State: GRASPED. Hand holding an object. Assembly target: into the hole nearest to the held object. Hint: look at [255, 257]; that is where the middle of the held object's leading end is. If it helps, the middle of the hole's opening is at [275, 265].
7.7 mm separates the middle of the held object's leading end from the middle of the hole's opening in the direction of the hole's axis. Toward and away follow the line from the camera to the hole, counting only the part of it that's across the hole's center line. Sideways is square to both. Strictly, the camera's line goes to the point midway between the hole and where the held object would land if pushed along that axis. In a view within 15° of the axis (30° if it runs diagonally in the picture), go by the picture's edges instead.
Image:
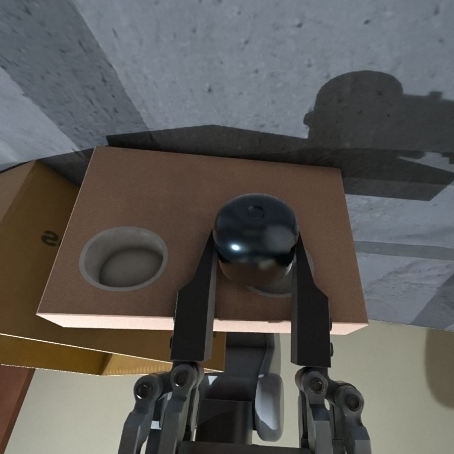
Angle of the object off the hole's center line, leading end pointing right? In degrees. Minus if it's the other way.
8

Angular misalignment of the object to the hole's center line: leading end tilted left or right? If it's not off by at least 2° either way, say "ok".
right

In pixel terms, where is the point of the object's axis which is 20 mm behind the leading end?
[255, 238]

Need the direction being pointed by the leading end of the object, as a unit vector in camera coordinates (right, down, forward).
[0.01, 0.49, 0.87]

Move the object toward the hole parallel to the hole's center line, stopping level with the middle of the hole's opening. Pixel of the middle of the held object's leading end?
[253, 263]

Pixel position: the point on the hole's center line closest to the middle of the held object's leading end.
[278, 259]
